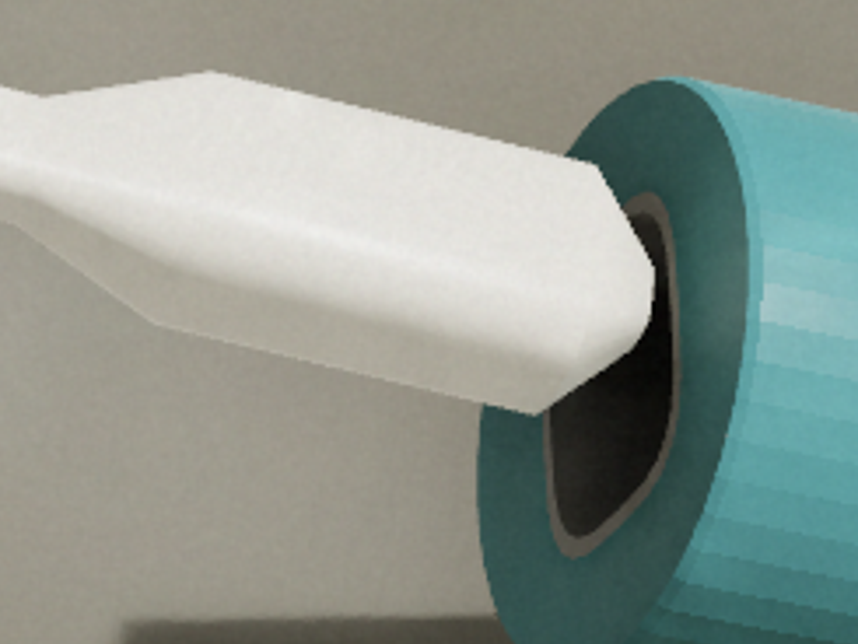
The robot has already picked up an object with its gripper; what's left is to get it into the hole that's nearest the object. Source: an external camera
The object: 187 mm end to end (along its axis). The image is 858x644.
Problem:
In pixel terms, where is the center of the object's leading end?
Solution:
(639, 308)
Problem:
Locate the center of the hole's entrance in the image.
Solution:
(610, 375)
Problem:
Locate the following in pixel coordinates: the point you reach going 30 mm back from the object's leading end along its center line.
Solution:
(68, 169)
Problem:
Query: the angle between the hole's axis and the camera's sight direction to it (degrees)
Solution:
66 degrees
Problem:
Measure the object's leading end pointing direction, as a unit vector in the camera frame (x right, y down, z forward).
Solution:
[0.94, 0.23, 0.24]
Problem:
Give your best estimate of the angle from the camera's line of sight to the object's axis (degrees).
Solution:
75 degrees
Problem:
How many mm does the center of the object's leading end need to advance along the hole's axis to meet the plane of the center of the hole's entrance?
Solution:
2 mm
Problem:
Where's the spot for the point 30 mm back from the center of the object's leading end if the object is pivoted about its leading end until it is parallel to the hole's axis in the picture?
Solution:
(93, 195)
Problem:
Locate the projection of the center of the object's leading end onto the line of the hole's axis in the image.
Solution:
(575, 368)
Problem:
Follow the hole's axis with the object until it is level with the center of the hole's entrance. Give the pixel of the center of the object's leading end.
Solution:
(674, 315)
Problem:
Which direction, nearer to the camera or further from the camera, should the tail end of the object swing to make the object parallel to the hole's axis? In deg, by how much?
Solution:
Nearer, 9 degrees
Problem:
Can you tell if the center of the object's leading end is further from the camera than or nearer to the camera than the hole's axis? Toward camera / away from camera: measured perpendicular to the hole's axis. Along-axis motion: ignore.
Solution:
Nearer
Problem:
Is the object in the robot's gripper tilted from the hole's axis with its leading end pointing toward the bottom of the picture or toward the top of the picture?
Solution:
Down
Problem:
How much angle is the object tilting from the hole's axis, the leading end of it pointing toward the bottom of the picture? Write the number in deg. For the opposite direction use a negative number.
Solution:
2
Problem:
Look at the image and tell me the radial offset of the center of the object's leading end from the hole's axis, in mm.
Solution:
7 mm
